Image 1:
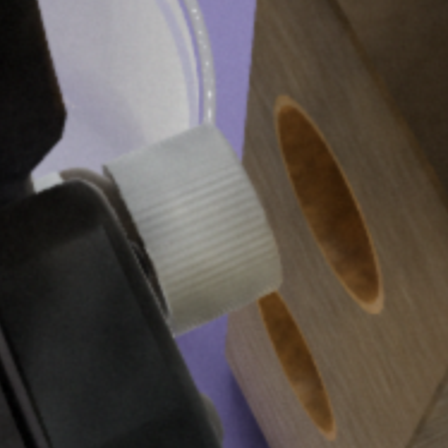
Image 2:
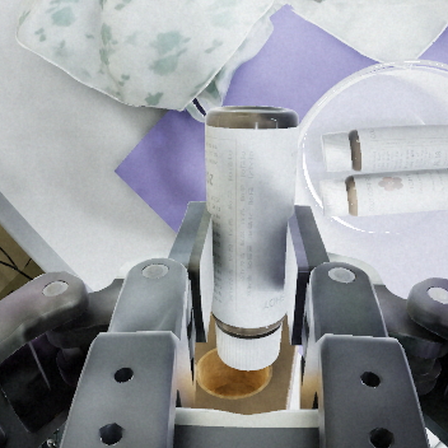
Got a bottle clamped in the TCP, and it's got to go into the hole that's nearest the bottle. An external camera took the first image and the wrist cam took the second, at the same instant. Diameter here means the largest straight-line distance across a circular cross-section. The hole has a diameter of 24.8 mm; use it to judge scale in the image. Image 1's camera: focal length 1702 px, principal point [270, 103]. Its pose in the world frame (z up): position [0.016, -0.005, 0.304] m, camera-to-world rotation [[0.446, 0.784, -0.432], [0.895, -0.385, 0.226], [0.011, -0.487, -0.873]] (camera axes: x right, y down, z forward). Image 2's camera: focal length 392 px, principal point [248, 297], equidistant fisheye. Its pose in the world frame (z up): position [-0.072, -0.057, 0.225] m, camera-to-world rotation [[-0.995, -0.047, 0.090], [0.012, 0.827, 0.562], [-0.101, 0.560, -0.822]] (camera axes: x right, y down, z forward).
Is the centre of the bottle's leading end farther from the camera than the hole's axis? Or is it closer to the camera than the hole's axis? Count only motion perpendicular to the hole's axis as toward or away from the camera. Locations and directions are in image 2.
farther

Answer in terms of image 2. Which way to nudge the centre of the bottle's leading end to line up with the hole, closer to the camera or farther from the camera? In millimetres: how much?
closer, 1.3 mm

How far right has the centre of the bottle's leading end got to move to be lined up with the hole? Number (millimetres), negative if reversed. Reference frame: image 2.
-5.2

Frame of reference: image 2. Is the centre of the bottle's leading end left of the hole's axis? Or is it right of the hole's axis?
right

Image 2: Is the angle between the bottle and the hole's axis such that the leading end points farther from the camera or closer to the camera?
closer

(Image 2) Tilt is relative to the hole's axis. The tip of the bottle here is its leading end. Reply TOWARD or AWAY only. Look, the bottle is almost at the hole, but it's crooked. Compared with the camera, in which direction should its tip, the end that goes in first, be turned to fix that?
AWAY
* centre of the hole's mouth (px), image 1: [326, 204]
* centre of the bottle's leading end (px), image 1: [246, 203]
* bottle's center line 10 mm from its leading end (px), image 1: [167, 238]
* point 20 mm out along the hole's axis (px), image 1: [167, 275]
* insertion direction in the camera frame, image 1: [0.90, -0.38, 0.23]
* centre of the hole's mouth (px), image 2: [233, 370]
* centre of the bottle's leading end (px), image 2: [248, 350]
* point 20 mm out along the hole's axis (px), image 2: [231, 325]
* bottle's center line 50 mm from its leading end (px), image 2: [250, 209]
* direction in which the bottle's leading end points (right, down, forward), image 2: [-0.01, 0.84, 0.54]
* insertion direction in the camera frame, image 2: [0.01, 0.83, 0.56]
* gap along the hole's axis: 7.8 mm
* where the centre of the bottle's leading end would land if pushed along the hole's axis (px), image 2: [248, 367]
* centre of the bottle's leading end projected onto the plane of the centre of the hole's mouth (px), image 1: [306, 177]
